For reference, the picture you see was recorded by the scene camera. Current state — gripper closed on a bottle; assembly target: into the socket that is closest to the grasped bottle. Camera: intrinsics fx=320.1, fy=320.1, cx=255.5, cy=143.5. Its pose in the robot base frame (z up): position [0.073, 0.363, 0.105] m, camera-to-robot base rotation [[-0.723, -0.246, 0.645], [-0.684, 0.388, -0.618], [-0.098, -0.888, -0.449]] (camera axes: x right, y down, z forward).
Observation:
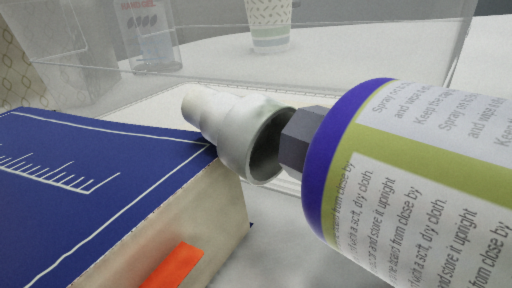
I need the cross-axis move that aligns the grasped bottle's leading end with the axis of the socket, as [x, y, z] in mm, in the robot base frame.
[1.0, 4.1, -4.9]

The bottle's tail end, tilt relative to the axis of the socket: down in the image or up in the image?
up

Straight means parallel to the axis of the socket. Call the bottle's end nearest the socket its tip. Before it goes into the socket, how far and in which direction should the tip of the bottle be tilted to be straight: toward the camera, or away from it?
9° toward the camera

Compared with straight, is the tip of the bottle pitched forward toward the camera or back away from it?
The tip is pitched back away from the camera.

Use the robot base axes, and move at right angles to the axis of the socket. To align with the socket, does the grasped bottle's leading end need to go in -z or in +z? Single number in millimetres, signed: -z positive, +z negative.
4.9

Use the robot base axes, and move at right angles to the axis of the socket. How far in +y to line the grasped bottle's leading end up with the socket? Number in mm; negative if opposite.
4.1

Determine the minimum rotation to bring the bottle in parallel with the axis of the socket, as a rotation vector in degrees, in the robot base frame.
[-1, -9, 4]

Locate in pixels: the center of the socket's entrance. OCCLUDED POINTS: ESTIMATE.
x=275, y=147

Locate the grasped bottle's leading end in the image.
x=303, y=140

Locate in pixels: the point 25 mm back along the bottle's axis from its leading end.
x=371, y=166

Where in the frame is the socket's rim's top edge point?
x=294, y=113

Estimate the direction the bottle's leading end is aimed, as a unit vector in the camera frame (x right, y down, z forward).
[-0.68, -0.31, 0.67]

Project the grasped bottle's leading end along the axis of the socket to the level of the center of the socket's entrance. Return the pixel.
x=284, y=131
